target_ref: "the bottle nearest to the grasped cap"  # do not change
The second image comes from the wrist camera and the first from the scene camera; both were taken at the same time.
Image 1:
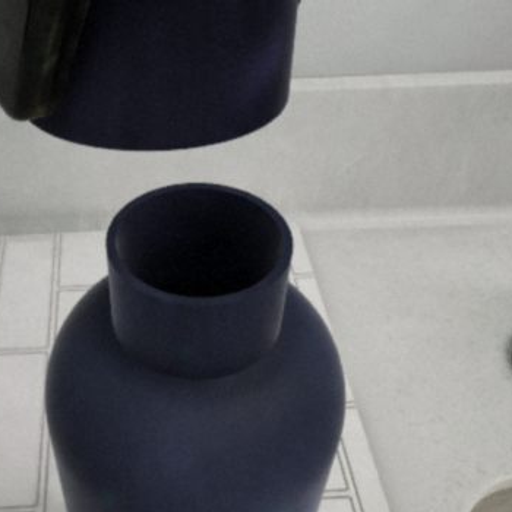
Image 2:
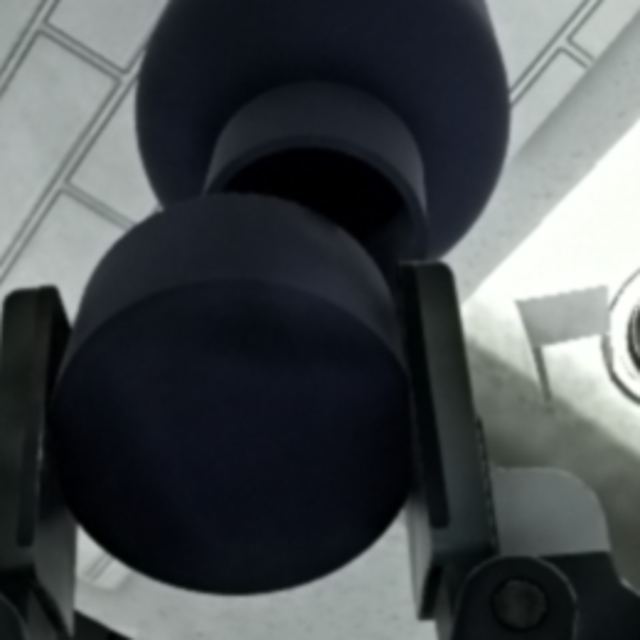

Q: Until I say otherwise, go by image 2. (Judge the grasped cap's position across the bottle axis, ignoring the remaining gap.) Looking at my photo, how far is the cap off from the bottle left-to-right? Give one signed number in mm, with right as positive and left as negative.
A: -8.5 mm
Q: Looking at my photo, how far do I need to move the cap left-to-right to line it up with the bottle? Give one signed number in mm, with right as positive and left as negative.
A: +8.5 mm
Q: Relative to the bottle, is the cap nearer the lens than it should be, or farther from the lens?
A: Nearer
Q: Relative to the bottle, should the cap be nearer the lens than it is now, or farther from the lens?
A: Farther
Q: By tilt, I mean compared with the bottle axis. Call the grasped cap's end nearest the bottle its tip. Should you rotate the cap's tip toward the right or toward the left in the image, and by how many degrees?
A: Toward the right, 5°
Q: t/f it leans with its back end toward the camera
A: true
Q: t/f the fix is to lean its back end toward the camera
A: false
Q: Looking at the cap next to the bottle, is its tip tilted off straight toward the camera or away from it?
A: Its tip is tilted off away from the camera.
